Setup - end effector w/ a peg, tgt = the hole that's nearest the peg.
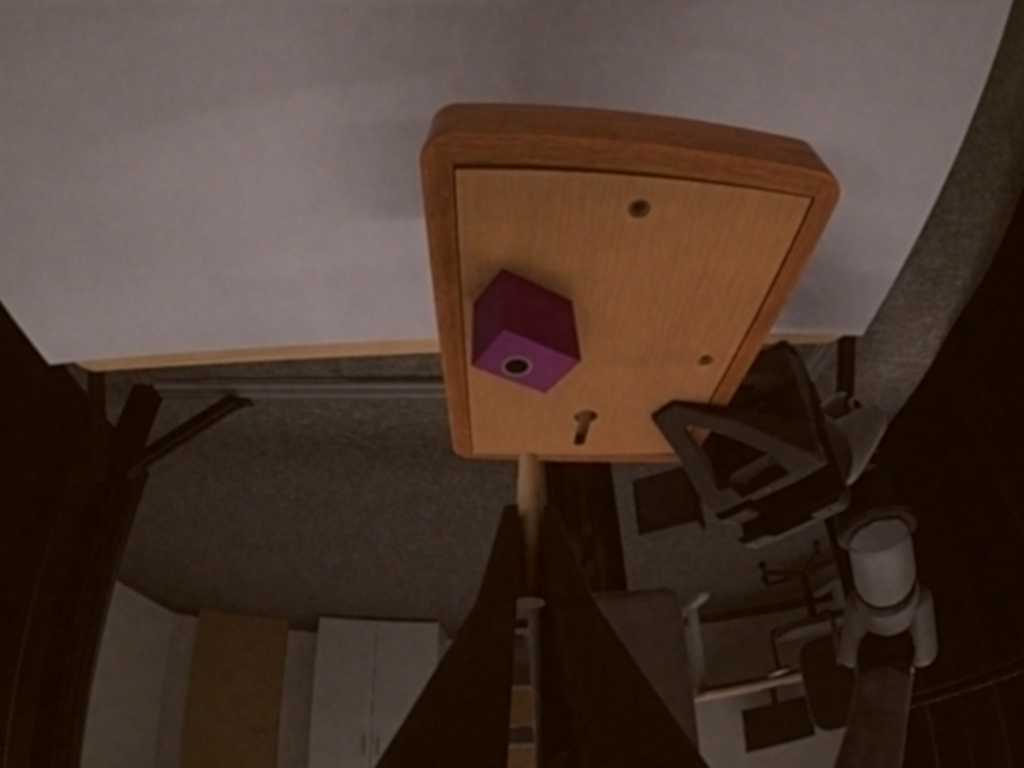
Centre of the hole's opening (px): [516, 366]
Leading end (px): [528, 457]
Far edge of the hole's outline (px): [517, 374]
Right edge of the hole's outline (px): [528, 366]
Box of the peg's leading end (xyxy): [519, 452, 538, 463]
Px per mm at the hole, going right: 3.5
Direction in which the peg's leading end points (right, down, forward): [0.02, -0.74, 0.67]
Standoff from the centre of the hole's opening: 26.8 mm
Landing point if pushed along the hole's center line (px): [524, 379]

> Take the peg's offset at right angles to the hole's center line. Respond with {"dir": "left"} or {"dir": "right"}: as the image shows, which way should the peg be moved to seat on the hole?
{"dir": "left"}

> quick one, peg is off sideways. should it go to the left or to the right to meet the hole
to the left

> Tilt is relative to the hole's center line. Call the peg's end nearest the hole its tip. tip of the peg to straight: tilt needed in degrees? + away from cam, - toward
-4.4°

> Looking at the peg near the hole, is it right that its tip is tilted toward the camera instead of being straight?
No

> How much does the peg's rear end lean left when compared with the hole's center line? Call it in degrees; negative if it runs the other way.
2.7

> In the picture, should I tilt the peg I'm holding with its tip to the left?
Yes

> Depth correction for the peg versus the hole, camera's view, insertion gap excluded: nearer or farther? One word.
nearer
